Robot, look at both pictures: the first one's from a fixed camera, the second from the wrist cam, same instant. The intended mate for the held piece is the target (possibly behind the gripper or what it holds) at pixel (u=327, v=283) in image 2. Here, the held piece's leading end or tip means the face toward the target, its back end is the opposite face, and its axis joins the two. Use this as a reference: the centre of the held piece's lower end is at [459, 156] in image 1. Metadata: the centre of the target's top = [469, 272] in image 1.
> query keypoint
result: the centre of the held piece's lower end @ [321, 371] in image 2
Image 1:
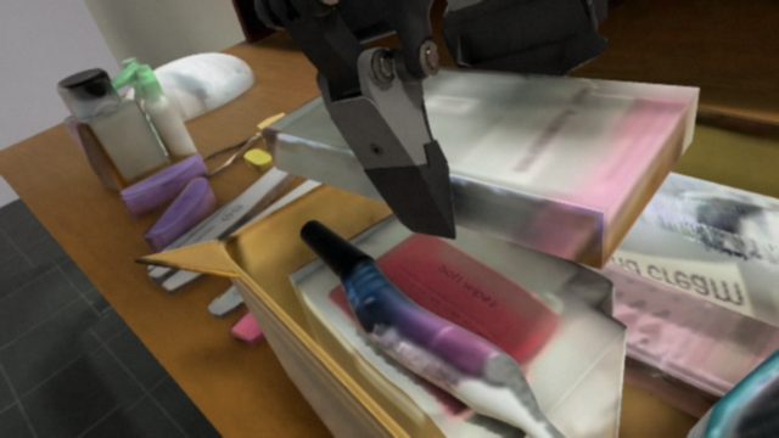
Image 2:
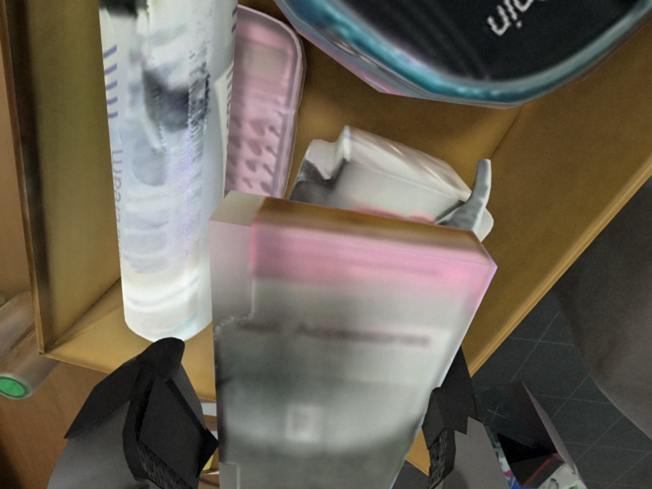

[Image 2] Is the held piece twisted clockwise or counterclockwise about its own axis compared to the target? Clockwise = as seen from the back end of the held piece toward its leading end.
counterclockwise
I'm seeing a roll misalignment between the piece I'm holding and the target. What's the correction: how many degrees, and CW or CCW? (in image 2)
13° CW
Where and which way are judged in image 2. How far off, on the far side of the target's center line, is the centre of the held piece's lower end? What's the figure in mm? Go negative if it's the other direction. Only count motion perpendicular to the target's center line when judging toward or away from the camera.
-3.9
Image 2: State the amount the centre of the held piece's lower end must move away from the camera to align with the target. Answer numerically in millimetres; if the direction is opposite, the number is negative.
3.9
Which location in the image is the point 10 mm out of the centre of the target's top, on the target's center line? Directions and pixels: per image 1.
[467, 256]
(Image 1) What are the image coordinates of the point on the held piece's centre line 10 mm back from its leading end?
[455, 133]
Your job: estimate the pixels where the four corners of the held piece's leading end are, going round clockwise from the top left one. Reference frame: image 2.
[230, 190], [474, 226], [373, 474], [230, 457]
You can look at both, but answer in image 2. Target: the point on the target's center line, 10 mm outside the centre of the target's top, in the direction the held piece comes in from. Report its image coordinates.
[326, 294]
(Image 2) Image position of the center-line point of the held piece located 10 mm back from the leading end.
[319, 393]
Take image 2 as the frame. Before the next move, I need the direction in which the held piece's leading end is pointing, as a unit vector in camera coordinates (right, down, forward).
[0.04, -0.51, 0.86]
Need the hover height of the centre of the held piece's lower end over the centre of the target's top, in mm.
62.4
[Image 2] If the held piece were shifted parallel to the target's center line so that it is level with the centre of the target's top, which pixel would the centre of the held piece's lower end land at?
[328, 277]
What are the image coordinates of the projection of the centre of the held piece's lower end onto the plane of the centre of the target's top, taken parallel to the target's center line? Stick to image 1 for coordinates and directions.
[477, 275]
